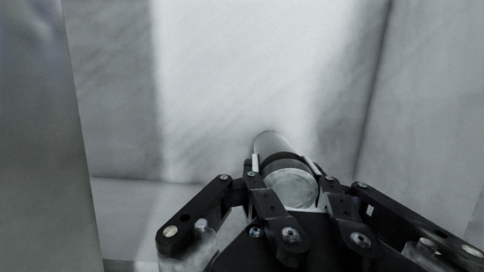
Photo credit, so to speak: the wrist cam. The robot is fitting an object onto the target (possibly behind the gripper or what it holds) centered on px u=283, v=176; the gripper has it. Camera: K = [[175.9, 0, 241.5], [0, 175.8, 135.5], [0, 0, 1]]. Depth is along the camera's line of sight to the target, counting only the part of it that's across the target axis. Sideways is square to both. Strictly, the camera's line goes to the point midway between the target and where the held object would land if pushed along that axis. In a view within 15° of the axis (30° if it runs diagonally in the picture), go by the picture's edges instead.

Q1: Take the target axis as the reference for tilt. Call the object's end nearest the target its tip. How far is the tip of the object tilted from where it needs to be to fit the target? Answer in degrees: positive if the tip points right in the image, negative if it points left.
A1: +6°
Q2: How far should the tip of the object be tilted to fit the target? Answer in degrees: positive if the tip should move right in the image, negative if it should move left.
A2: -6°
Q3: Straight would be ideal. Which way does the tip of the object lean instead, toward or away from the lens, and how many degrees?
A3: Toward the lens, 9°
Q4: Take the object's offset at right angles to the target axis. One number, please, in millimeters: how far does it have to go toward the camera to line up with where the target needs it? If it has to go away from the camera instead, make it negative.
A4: +2 mm
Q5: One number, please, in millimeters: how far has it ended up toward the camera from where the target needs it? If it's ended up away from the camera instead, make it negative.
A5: -2 mm
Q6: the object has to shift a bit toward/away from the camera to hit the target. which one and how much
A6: toward, 2 mm
